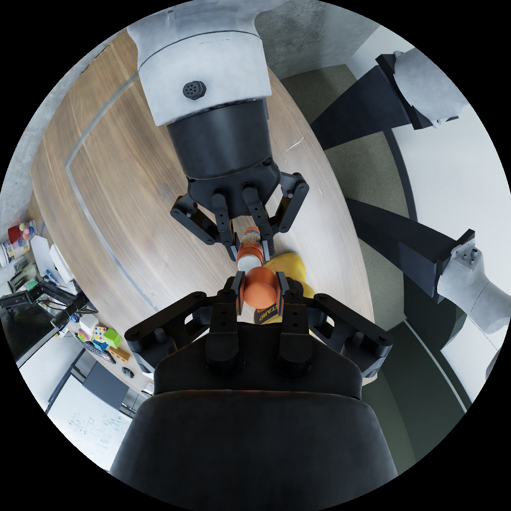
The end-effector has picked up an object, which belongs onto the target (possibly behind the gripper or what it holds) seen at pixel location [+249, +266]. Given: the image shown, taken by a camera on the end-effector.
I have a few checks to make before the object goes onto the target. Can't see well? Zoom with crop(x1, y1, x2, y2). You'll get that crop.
crop(190, 220, 290, 320)
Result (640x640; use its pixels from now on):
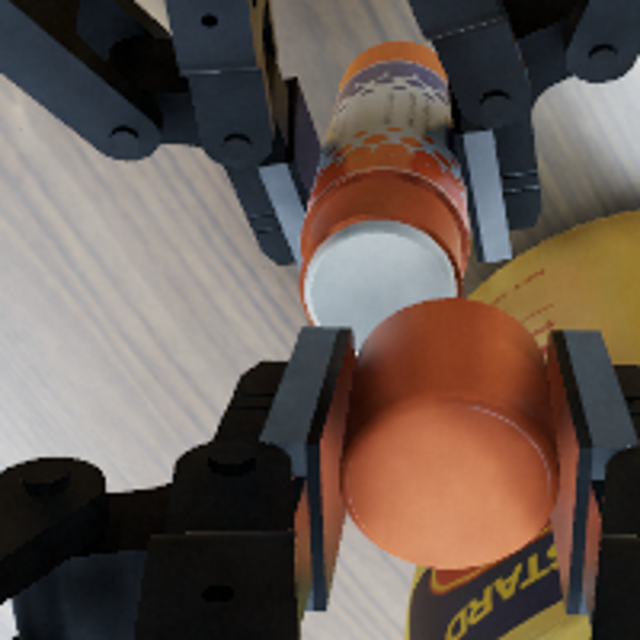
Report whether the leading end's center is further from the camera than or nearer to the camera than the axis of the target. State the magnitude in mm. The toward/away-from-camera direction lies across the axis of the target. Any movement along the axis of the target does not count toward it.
5.0 mm further
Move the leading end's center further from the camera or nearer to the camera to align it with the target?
nearer
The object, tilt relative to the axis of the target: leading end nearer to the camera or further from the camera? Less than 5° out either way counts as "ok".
ok
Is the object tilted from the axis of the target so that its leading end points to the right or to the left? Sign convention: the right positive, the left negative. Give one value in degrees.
0
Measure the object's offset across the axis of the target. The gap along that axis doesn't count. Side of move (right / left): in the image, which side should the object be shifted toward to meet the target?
Left
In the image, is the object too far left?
No
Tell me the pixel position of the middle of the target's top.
(378, 296)
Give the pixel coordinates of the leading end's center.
(450, 384)
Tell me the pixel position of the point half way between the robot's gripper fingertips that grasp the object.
(450, 414)
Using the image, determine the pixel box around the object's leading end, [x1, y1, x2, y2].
[352, 297, 548, 463]
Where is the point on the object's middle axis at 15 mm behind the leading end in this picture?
(449, 445)
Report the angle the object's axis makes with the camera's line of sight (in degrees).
32
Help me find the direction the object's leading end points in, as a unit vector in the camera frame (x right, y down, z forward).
[0.03, -0.41, 0.91]
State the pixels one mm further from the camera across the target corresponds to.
5.9
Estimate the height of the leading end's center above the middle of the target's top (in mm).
15.6
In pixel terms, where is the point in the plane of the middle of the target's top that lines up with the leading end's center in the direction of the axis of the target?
(450, 329)
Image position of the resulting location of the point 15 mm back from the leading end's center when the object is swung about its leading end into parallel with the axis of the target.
(450, 445)
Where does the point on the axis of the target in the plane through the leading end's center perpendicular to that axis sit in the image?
(372, 348)
